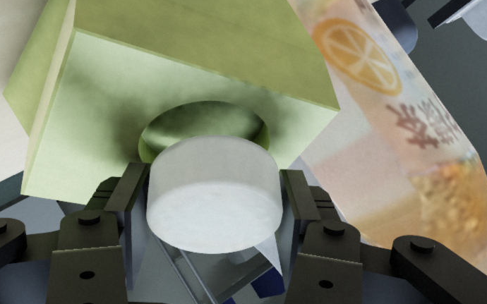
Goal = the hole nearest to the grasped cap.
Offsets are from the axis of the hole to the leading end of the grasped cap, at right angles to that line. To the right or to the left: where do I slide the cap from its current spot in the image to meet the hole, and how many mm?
To the left, 2 mm

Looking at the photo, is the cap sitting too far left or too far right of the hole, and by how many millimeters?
Too far right, 2 mm

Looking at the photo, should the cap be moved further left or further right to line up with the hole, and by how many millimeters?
Further left, 2 mm

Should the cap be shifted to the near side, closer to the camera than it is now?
Yes

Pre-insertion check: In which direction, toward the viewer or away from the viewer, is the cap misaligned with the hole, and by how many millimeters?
Away from the viewer, 4 mm

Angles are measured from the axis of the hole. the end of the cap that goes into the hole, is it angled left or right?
right
